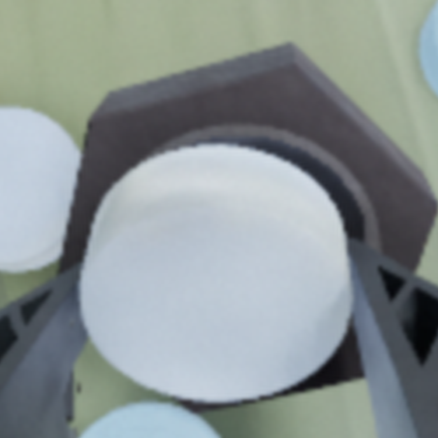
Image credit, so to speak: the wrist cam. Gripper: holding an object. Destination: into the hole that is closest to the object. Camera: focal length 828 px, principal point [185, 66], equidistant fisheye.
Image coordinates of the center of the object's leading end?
[217, 250]
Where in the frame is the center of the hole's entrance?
[240, 258]
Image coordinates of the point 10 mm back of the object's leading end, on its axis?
[215, 303]
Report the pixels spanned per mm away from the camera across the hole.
6.6
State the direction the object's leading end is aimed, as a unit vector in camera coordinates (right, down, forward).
[0.06, -0.45, 0.89]
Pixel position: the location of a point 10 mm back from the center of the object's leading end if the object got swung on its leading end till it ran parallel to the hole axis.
[212, 287]
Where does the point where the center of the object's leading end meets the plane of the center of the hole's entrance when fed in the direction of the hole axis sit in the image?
[220, 234]
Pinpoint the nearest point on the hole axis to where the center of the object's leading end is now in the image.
[238, 275]
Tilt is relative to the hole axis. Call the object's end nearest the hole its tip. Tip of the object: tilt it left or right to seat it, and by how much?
Right by 3°
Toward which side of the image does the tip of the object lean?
Left
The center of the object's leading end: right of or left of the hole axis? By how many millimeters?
left, 3 mm
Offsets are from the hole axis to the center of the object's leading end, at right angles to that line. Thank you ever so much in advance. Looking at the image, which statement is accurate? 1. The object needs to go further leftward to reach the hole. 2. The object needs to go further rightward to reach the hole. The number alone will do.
2
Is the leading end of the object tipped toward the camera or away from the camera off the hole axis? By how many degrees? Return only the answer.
toward, 14°
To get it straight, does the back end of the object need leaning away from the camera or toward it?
Toward the camera
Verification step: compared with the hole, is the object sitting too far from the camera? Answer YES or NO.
NO
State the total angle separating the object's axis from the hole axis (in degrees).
14°
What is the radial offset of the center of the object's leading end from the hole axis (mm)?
4 mm
